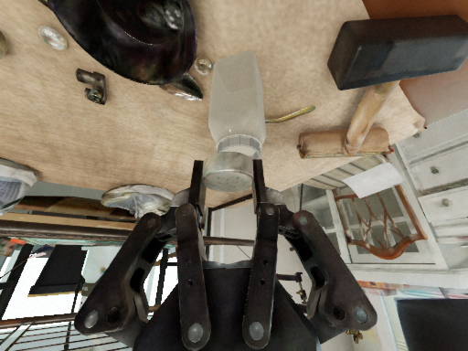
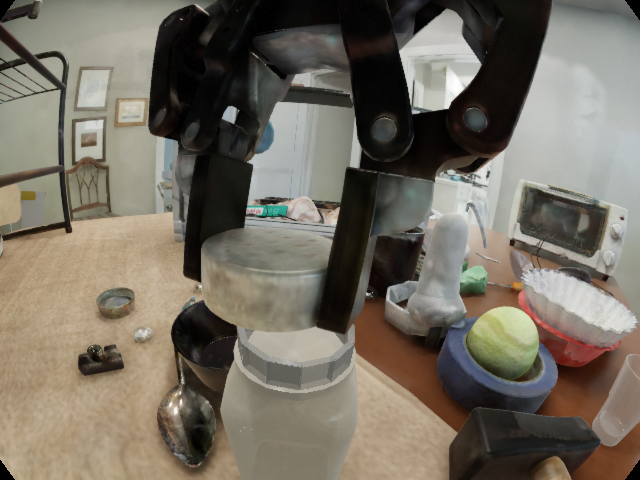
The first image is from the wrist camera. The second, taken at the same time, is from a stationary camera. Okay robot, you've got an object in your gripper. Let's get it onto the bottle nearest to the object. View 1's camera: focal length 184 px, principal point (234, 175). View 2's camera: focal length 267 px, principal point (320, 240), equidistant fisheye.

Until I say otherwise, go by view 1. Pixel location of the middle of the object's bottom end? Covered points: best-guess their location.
(228, 165)
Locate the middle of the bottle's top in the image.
(239, 156)
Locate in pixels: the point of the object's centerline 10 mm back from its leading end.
(228, 176)
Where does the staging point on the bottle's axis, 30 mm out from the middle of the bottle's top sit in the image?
(239, 191)
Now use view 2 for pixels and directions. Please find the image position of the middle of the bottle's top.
(296, 325)
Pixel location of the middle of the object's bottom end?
(272, 294)
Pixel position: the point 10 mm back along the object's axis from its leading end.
(274, 263)
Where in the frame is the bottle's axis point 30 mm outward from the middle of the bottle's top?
(303, 226)
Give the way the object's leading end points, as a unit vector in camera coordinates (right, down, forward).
[-0.12, 0.96, 0.25]
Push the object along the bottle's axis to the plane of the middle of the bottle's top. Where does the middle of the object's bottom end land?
(271, 317)
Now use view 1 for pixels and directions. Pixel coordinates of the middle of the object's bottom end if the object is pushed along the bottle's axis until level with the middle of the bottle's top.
(228, 156)
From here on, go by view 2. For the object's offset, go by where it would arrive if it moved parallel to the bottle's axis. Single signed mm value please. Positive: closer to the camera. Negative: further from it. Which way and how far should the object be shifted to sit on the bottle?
4.0
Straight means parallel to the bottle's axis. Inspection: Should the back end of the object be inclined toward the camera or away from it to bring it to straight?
The back end should be inclined 1.7° toward the camera.
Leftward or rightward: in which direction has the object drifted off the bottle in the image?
Leftward
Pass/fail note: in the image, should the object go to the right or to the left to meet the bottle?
To the right
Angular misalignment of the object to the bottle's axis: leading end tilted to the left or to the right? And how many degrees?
1.8° left
